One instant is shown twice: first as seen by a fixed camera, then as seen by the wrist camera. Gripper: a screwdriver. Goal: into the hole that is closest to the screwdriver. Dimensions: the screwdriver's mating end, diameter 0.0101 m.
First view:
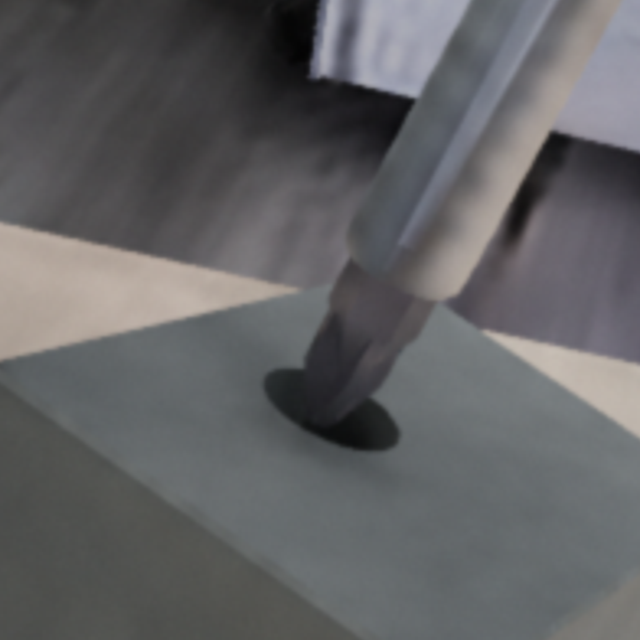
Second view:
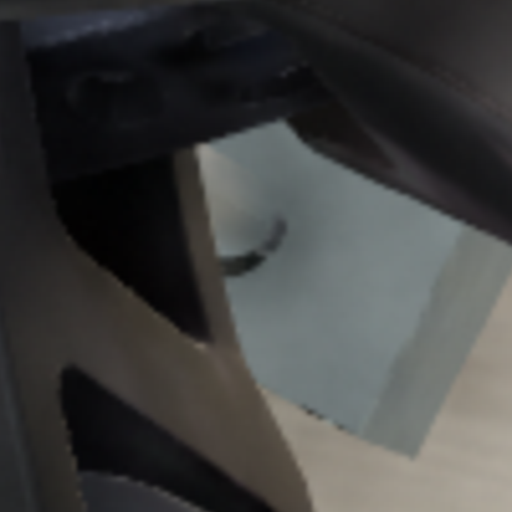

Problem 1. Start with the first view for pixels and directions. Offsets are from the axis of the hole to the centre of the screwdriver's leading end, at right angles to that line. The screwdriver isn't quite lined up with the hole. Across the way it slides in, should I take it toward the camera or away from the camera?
away
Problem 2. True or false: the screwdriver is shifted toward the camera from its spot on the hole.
True
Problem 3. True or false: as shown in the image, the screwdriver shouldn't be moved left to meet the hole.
True
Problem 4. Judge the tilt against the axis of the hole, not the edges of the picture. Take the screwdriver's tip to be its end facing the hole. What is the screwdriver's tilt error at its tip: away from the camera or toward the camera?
The tip is off by 5.3° toward the camera.
